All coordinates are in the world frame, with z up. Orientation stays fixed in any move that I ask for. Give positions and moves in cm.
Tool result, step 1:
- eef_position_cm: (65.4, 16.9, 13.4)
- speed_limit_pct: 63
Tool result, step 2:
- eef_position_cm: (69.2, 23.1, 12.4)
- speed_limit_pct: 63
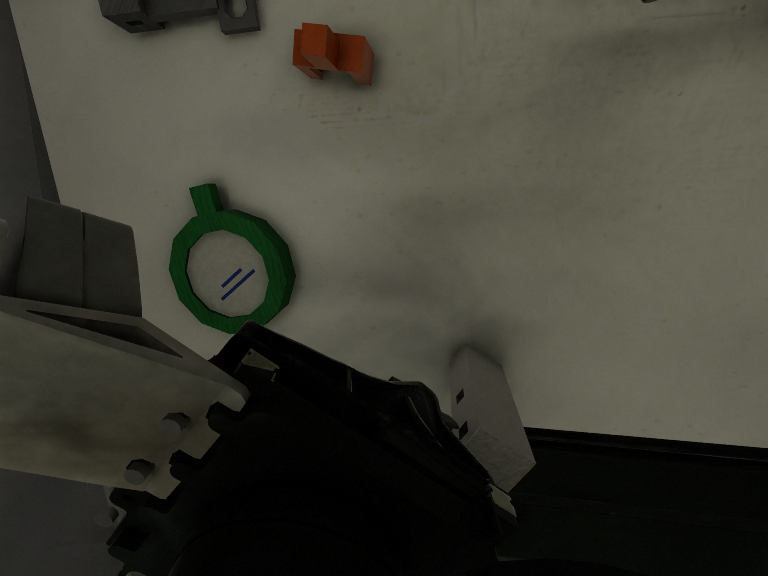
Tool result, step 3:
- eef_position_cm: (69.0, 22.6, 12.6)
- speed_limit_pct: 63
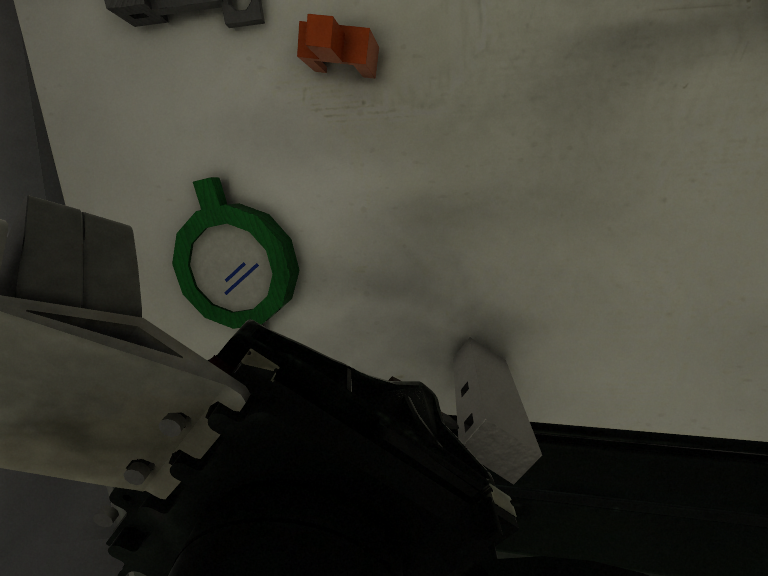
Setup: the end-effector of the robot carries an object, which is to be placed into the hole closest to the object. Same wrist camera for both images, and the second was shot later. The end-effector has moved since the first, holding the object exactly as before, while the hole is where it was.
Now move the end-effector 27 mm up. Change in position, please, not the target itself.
(0.0, 0.0, 2.7)

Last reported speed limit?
63%
